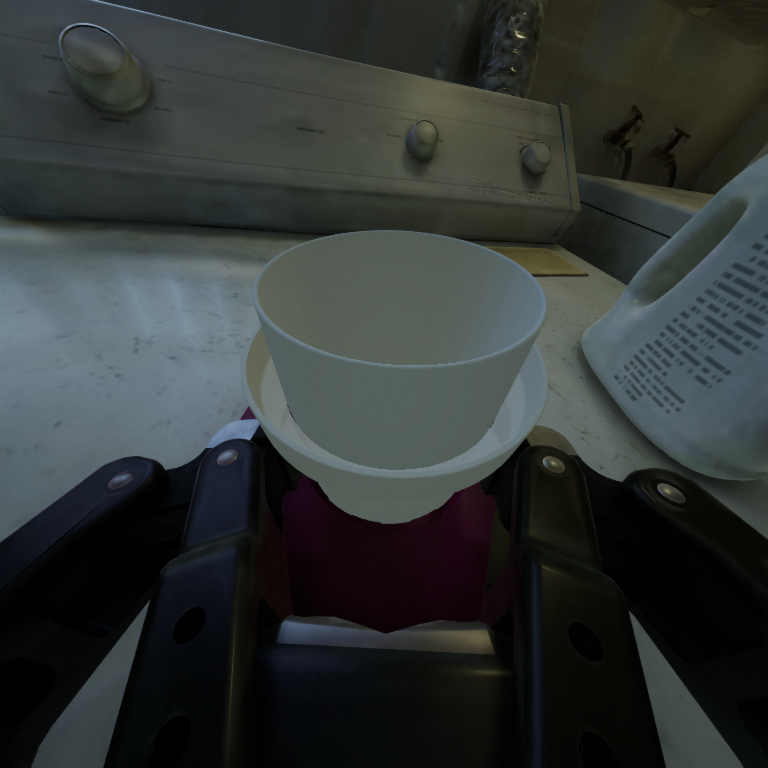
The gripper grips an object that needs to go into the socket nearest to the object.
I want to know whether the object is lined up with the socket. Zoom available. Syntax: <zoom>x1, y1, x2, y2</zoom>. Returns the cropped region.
<zoom>190, 230, 640, 680</zoom>
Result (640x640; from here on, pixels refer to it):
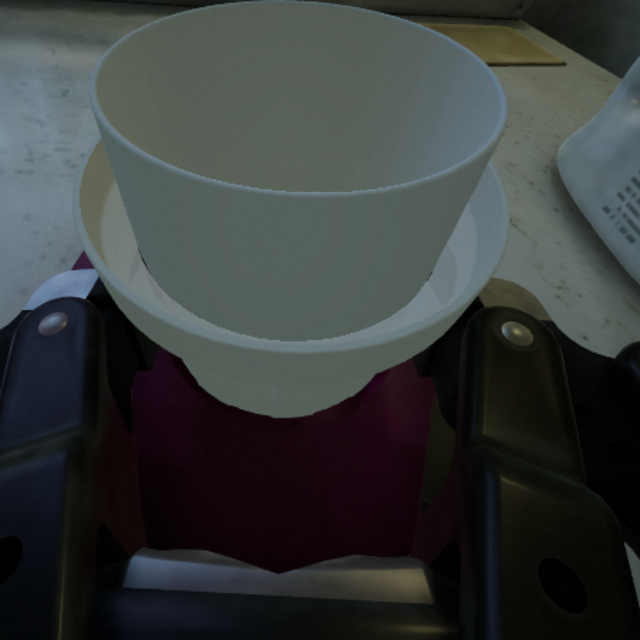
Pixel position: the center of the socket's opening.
(282, 298)
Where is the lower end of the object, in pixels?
(280, 302)
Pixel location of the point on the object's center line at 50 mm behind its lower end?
(292, 147)
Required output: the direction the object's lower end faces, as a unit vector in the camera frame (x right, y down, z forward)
[-0.03, 0.70, 0.72]
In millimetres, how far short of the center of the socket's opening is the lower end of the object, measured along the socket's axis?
5 mm
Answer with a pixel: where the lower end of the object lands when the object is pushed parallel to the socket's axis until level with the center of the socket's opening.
(278, 311)
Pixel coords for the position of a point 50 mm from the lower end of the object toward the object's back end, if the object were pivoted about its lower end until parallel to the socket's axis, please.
(318, 148)
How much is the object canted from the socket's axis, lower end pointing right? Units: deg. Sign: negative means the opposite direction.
5
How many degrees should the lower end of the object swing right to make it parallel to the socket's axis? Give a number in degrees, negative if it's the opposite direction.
-5
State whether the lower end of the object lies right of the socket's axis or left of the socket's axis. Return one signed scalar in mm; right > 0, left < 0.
0
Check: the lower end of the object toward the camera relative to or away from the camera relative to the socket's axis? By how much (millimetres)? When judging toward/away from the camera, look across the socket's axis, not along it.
Toward, 5 mm
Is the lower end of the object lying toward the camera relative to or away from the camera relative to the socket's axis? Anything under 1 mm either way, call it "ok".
Toward
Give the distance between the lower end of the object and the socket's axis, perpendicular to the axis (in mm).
5 mm
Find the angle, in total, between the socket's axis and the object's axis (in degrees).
5 deg
